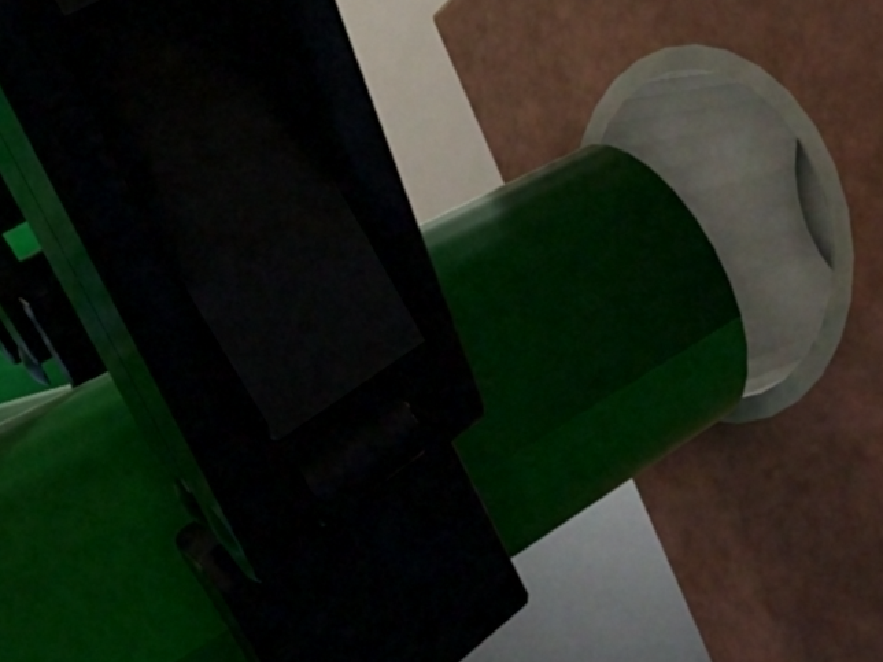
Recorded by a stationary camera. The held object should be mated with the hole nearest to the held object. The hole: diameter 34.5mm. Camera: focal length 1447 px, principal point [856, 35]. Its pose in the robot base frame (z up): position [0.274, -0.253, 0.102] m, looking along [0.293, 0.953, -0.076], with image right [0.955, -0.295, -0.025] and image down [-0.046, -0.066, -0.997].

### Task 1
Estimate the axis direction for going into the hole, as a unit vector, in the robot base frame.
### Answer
[0.81, 0.58, 0.00]
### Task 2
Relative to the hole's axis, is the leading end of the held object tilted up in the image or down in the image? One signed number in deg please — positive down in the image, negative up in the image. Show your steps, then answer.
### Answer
Leading end at [647, 284]
50 mm back along its center line: [140, 569]
If it were straight, that would be at [151, 430]
The difference has a component of 139.5 px down in the image
At about 13.46 px/mm, that's 139.5 / 13.46 = 10.4 mm
Its back end leans asin(10.4 / 50) = 12° that way, so its leading end points up in the image
Answer: -12
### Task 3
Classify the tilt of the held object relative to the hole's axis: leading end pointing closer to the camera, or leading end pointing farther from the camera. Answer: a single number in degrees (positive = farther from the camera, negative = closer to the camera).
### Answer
-15
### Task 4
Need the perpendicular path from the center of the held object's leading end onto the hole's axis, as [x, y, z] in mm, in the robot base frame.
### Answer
[-0.1, 0.2, 3.5]
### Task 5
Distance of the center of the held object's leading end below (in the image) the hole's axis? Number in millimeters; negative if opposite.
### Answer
3.4
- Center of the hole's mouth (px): [702, 234]
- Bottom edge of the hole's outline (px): [745, 397]
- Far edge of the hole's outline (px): [595, 265]
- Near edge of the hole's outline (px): [824, 198]
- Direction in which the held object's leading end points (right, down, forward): [0.70, -0.34, 0.62]
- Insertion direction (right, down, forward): [0.60, -0.08, 0.79]
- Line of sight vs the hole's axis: 45°
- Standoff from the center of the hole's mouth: 8.4 mm
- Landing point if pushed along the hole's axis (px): [705, 267]
